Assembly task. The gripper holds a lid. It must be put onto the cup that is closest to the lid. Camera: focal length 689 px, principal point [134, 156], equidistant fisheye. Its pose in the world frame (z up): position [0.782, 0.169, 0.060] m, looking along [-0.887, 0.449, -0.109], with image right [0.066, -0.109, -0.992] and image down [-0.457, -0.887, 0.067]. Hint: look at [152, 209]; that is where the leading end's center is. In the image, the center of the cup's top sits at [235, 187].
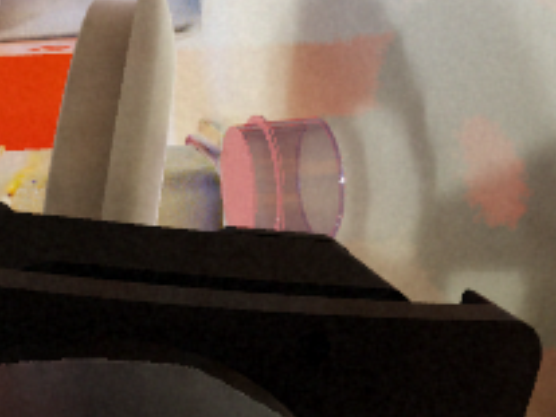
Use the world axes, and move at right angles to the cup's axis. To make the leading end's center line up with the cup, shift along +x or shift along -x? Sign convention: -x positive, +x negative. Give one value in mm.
1
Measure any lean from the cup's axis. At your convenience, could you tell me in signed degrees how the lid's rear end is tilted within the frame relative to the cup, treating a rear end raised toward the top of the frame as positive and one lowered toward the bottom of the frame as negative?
+13°
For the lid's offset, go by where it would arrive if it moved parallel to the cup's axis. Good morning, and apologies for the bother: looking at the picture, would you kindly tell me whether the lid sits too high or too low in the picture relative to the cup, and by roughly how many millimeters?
Too low, by 5 mm
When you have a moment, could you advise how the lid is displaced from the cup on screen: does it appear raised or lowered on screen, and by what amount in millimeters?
Lowered, 5 mm
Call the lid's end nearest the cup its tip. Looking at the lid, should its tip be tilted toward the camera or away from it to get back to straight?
away
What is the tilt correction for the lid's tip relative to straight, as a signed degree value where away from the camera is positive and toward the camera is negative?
+6°
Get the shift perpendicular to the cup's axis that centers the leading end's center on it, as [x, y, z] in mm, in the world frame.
[-1.3, 5.7, 0.0]
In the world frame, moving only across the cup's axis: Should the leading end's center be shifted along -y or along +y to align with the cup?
+y
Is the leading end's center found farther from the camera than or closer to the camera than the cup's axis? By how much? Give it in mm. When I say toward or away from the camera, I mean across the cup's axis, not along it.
Hard to tell from this view: somewhere between 12 mm closer and 3 mm farther. I'd look again from closer, or from another side.
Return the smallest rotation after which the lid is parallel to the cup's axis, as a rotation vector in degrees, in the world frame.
[14, 0, 0]
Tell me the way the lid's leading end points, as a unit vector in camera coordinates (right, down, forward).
[0.99, 0.15, -0.01]
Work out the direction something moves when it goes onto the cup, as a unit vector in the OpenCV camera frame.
[0.99, -0.07, 0.11]
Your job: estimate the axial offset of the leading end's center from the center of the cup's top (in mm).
28
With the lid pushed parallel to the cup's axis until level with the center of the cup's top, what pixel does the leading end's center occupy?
[239, 202]
